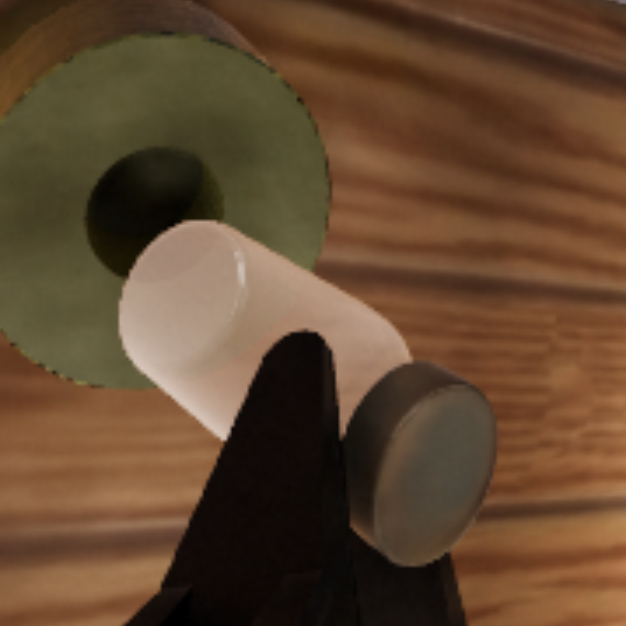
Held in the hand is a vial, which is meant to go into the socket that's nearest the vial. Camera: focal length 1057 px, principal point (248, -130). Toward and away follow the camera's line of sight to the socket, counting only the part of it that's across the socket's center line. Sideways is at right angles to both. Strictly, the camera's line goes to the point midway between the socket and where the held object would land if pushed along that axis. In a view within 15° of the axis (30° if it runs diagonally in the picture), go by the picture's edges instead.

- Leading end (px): (182, 294)
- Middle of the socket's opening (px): (155, 214)
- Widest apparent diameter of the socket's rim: 144 px
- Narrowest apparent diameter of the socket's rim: 129 px
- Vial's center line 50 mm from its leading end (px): (429, 467)
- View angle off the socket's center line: 26°
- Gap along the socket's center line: 31.2 mm
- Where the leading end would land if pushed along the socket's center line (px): (148, 208)
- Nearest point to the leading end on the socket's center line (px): (191, 301)
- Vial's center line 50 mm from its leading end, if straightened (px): (276, 531)

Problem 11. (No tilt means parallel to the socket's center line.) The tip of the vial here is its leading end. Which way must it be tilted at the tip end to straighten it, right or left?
right

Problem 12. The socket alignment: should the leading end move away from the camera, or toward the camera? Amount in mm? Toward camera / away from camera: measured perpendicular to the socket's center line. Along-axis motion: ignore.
Away, 1.7 mm

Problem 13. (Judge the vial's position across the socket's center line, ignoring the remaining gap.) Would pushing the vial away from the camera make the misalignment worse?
No
